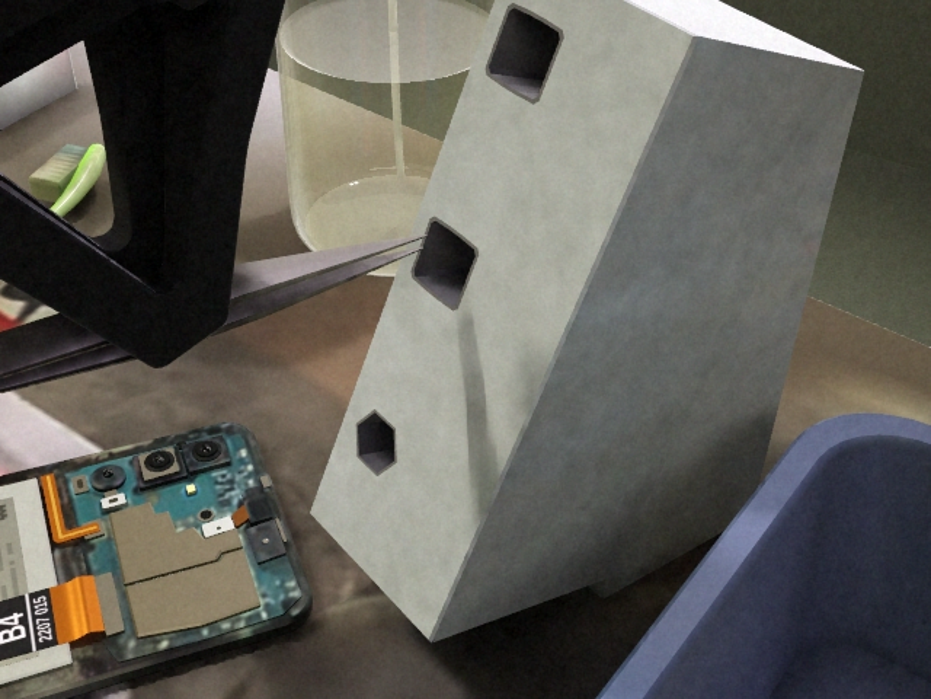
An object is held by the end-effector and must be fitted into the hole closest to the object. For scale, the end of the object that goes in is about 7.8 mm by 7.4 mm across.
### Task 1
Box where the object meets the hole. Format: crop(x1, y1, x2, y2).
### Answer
crop(290, 150, 520, 380)
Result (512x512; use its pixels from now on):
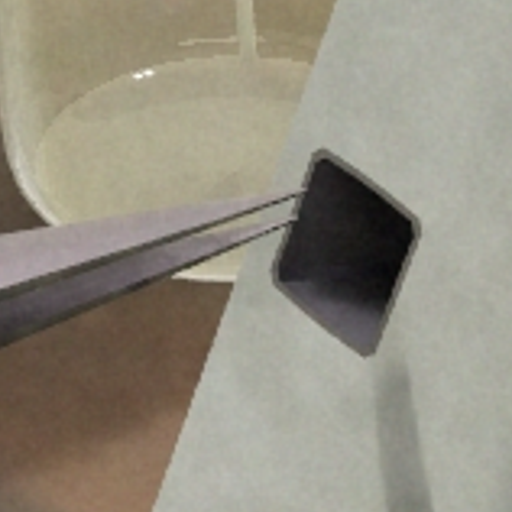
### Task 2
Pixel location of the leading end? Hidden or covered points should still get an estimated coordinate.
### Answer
(300, 204)
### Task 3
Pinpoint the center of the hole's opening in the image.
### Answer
(343, 252)
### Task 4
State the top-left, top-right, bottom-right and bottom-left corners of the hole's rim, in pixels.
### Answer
(320, 150), (418, 224), (367, 355), (273, 279)
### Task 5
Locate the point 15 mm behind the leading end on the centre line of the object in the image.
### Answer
(160, 244)
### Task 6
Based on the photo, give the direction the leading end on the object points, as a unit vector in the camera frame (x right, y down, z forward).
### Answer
[0.74, -0.27, 0.61]
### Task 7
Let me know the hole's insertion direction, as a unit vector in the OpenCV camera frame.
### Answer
[0.69, -0.08, 0.72]
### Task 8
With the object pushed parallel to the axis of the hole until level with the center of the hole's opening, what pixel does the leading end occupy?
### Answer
(359, 203)
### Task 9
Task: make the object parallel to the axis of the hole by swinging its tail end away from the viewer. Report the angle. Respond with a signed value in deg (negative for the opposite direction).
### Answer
-6
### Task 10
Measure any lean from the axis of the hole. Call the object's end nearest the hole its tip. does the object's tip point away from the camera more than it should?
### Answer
no
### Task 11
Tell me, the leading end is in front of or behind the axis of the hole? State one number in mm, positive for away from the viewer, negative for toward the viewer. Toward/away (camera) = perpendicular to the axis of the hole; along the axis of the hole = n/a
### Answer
-2.1
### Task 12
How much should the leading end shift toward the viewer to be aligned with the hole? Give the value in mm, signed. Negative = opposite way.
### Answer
-2.1
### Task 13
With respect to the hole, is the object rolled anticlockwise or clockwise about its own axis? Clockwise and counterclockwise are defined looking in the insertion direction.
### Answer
clockwise
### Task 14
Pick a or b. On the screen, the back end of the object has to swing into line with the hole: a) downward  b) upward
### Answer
b
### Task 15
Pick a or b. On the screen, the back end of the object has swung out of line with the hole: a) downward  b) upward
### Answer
a
